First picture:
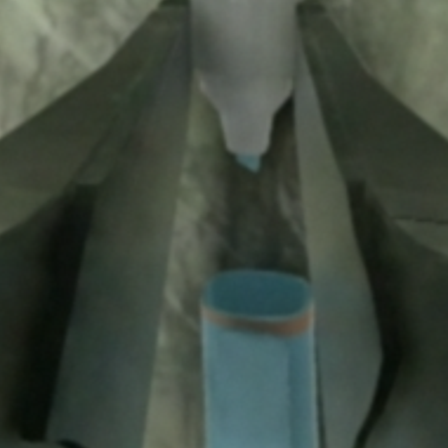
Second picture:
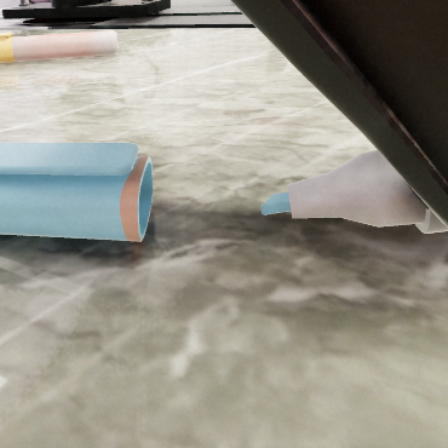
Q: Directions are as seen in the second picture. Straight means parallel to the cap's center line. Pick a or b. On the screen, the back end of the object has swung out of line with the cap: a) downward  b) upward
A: b
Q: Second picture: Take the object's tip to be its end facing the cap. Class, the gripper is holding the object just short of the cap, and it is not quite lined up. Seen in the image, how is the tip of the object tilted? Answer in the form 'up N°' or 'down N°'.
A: down 11°
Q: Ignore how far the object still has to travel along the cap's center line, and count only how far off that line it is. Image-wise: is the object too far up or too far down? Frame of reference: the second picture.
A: Too far down
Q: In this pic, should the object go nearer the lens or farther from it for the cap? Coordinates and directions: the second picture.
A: Nearer
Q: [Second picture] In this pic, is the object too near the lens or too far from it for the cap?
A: Too far
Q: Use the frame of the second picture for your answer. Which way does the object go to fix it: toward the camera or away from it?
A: Toward the camera, 1.6 mm.
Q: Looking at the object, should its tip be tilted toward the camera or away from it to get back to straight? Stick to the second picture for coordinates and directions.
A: toward
